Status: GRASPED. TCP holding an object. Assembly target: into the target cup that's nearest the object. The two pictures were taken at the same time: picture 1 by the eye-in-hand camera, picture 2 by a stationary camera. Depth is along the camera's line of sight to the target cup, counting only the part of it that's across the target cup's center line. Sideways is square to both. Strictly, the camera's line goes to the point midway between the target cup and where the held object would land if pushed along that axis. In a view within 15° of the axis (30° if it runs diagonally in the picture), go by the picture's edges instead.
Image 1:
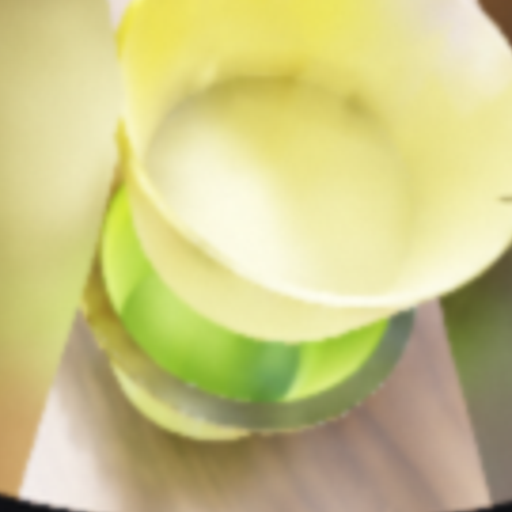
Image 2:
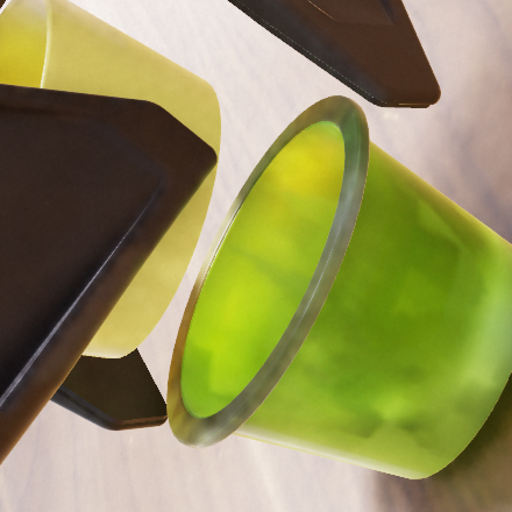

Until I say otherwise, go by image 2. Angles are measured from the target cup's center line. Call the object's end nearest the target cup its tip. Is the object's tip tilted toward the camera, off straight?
No.

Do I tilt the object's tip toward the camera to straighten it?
Yes.

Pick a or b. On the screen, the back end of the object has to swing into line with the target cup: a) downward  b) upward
b
